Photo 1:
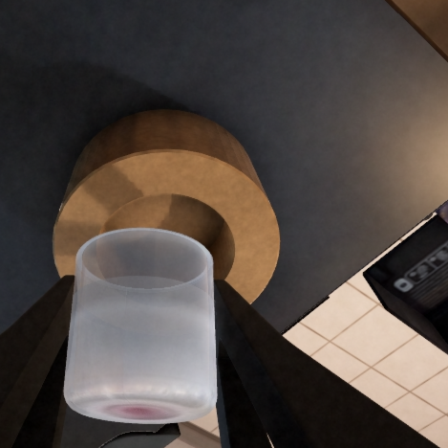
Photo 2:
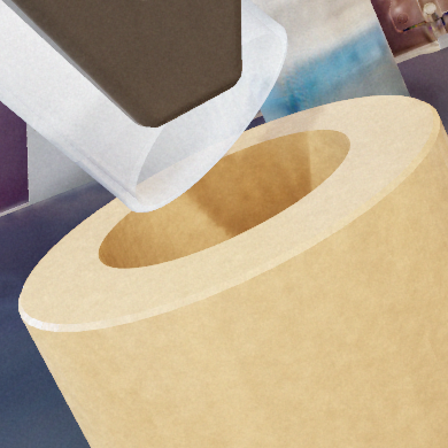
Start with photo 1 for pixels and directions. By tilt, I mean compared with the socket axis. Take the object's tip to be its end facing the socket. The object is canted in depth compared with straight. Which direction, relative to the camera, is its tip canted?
Toward the camera
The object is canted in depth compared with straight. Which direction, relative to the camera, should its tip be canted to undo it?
Away from the camera
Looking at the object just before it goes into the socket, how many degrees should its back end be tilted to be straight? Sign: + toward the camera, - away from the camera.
+25°
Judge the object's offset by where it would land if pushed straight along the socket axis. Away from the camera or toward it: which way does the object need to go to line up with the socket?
away
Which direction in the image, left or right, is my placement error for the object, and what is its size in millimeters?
Left, 6 mm
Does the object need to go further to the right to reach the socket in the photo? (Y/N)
Y
